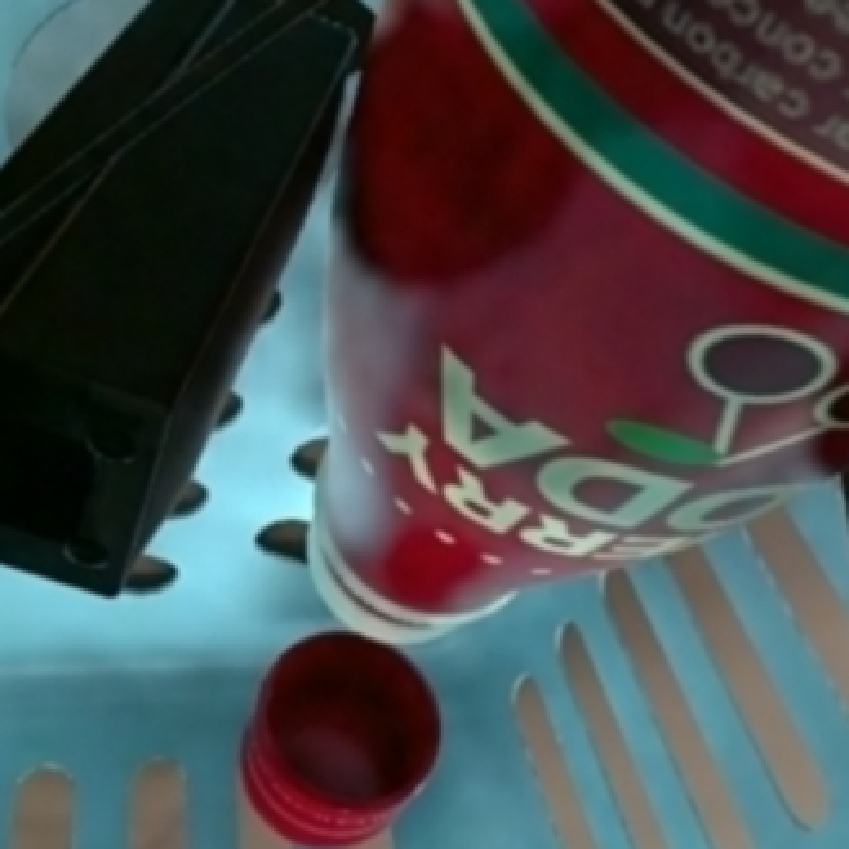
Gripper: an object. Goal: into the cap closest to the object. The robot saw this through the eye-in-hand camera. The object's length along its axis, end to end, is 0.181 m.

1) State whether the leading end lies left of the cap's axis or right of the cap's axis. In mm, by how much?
left, 6.0 mm
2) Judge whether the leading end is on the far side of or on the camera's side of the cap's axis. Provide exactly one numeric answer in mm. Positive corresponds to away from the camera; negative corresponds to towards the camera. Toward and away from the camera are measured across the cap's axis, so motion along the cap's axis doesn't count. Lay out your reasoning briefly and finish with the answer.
Leading end at (401, 546), cap at (352, 714)
Gap along the axis ≈ 38.6 mm
Pushed straight in, it lands at (330, 681)
Its miss has a component of 17.7 px away from the camera
Scale that way ≈ 5.32 px/mm
Offset = 17.7 / 5.32 = 3.3 mm
Answer: 3.3
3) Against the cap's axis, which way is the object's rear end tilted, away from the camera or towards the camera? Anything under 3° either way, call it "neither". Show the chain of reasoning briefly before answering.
If it were straight, the object would be seen about 41° from end-on
It's seen about 23° from end-on
Its rear end leans 41 - 23 = 18° towards the camera, so its leading end points away from the camera
Answer: towards
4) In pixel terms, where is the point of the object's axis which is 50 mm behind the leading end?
(505, 405)
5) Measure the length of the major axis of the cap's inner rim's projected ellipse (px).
173 px
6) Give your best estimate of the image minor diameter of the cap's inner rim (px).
157 px
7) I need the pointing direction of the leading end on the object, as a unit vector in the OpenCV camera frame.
[-0.32, 0.53, 0.78]
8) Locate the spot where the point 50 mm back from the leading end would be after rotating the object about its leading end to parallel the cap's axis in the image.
(527, 309)
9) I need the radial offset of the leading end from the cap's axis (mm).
6.8 mm
